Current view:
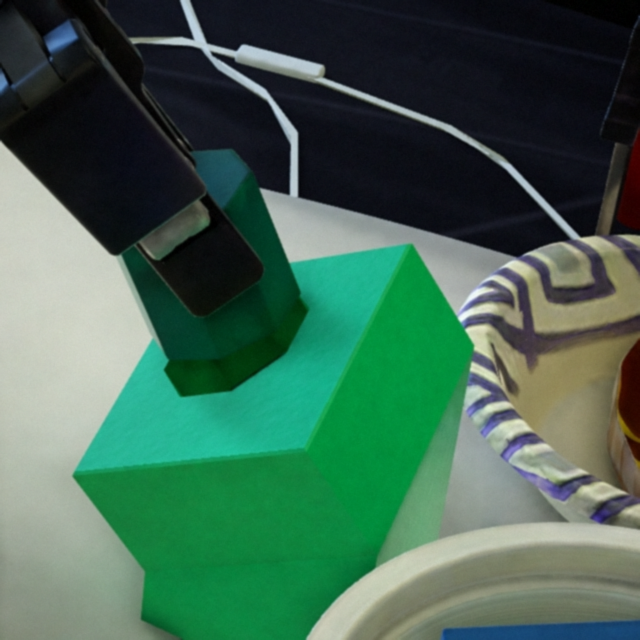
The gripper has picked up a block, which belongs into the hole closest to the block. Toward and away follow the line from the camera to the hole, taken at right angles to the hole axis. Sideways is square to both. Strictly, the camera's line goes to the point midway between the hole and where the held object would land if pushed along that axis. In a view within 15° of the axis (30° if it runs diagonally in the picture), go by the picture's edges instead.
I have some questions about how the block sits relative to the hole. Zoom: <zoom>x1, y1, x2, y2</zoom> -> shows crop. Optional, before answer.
<zoom>140, 220, 380, 460</zoom>
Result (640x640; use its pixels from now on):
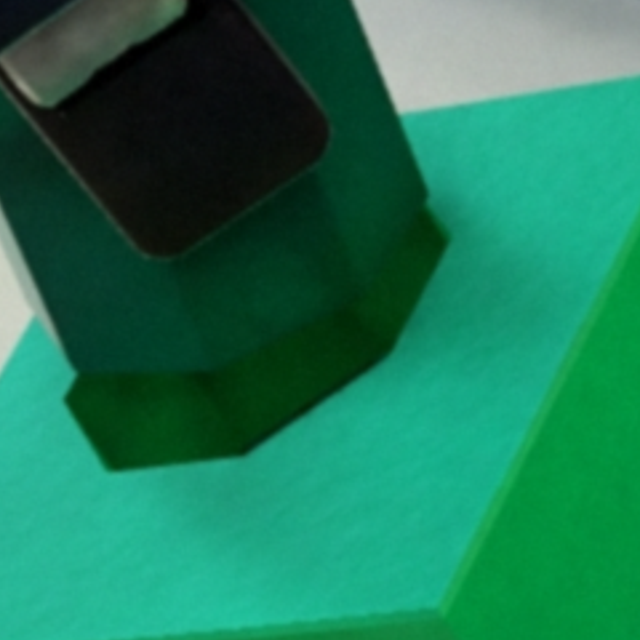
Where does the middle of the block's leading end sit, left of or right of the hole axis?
Right
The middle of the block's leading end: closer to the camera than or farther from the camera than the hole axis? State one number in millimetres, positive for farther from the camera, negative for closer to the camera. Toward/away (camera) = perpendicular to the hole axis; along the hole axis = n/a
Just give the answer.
3.4
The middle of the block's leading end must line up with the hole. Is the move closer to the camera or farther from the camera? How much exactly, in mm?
Closer, 3.4 mm
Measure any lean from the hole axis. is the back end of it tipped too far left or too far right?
right
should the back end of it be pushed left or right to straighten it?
left
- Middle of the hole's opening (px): (255, 319)
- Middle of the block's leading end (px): (228, 251)
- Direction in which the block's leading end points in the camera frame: [0.31, 0.79, 0.52]
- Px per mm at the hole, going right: 10.2
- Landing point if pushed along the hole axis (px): (258, 296)
